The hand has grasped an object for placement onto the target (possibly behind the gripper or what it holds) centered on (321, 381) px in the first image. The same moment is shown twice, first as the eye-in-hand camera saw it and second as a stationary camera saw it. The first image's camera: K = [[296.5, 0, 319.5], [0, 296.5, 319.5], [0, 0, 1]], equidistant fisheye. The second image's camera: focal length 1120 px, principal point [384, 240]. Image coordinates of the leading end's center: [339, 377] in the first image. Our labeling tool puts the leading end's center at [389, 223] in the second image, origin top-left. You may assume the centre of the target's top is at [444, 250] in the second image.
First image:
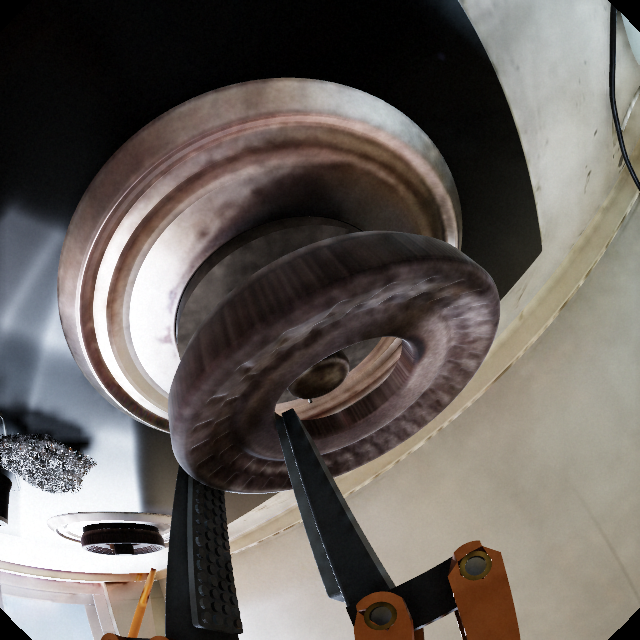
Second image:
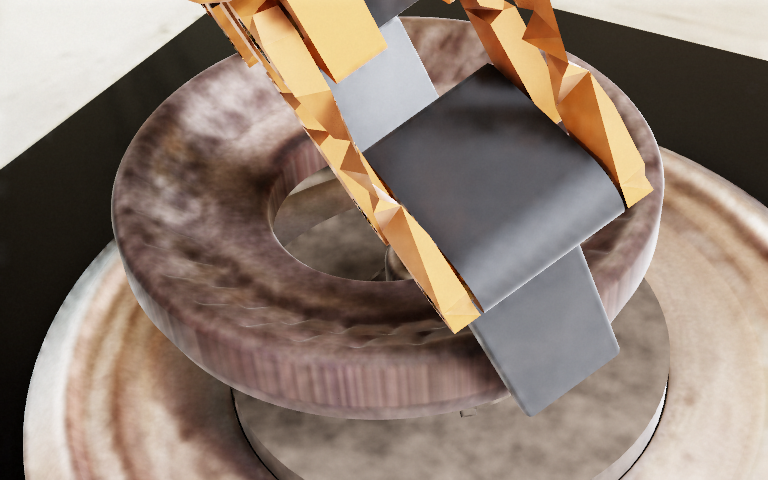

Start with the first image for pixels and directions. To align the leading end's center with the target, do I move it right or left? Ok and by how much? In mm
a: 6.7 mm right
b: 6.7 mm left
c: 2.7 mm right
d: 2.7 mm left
b
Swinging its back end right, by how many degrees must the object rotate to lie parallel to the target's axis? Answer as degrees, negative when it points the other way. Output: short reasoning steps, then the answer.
Leading end at [339, 377]
10 mm back along its center line: [351, 398]
If it were straight, that would be at [351, 398]
The difference has a component of 0.1 px left
At about 2.86 px/mm, that's 0.1 / 2.86 = 0.0 mm
Its back end leans asin(0.0 / 10) = 0° that way
Answer: 0
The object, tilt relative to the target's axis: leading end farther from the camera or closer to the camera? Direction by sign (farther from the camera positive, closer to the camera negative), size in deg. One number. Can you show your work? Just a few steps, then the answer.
Leading end at [339, 377]
10 mm back along its center line: [351, 398]
If it were straight, that would be at [351, 398]
The difference has a component of 0.1 px closer to the camera
At about 1.2 px/mm, that's 0.1 / 1.2 = 0.1 mm
Its back end leans asin(0.1 / 10) = 1° that way, so its leading end points farther from the camera
Answer: +1
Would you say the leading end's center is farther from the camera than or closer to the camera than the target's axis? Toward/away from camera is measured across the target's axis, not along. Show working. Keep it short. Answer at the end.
The first image: leading end at [339, 377], target at [321, 381]
The second image: leading end at [389, 223], target at [444, 250]
Let g be the gap along the axis, d the offset away from the first image's camera, and s the offset to the right in the first image
s ≈ 6.7 mm
In the first image it looks 2.0 mm out along the axis: 0.86 g + 0.51 d - 0.02 s = 2.0
In the second image it looks -12.6 mm across the axis (right is positive): 0.85 d - 0.52 s = -12.6
Solving: g = 8.8 mm, d = -10.7 mm
Answer: Closer
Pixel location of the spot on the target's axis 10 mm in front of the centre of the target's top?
[331, 400]
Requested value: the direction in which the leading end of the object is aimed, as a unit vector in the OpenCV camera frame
[-0.39, -0.63, 0.67]
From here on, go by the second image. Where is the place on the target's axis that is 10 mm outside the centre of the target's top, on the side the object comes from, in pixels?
[443, 218]
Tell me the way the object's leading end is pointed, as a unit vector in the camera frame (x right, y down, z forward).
[0.06, 0.74, 0.67]
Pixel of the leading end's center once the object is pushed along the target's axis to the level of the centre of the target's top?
[391, 251]
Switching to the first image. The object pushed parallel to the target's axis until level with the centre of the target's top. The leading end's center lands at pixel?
[329, 360]
